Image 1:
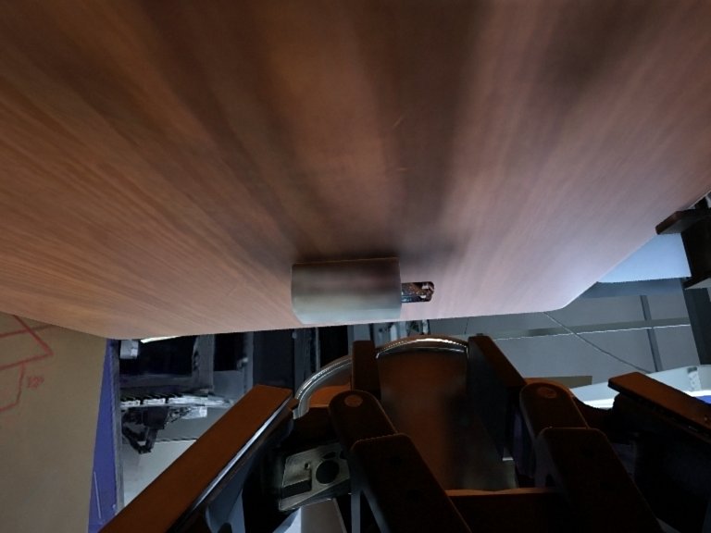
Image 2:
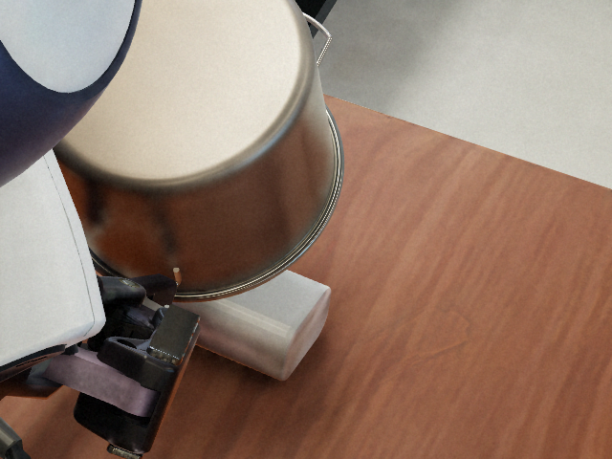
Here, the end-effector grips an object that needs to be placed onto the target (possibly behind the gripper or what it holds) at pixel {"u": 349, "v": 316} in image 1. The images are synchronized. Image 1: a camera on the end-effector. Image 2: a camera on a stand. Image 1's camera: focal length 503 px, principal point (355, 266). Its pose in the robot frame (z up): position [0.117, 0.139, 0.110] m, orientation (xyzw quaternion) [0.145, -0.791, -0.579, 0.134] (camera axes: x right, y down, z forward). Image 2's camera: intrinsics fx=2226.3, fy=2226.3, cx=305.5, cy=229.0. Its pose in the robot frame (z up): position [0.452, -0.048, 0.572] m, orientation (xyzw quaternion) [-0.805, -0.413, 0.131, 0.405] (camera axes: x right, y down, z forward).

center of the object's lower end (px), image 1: (405, 401)
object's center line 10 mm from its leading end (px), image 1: (408, 424)
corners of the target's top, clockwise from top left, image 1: (291, 313), (402, 306), (400, 320), (302, 325)
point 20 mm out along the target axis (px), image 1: (350, 360)
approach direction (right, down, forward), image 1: [-0.04, -0.96, 0.29]
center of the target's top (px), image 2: (250, 284)
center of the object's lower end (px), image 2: (201, 175)
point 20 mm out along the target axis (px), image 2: (256, 240)
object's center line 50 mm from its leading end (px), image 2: (179, 95)
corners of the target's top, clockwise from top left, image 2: (209, 235), (330, 285), (293, 335), (169, 283)
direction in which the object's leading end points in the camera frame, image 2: [0.10, 0.49, 0.87]
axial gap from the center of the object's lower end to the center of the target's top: 38.7 mm
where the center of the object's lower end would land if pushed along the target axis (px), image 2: (191, 261)
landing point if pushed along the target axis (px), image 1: (399, 313)
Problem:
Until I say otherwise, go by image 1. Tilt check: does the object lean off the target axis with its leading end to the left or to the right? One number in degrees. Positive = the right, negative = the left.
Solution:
-2
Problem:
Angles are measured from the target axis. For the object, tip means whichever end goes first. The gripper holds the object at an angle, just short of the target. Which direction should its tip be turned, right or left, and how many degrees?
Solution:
Right, 2 degrees
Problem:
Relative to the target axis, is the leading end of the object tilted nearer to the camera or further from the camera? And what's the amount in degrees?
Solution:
further, 24 degrees
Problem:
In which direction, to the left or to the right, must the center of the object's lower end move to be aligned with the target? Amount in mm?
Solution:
left, 22.8 mm
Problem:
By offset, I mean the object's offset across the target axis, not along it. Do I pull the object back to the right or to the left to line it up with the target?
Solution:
left
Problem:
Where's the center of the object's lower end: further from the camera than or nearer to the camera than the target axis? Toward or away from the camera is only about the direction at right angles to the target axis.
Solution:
nearer
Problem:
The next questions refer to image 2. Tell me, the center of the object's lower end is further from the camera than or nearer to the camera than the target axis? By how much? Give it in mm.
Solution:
further, 7.8 mm
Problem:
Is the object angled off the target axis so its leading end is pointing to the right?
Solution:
yes
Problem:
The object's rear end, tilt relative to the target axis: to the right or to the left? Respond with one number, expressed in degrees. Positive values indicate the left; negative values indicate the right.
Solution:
11
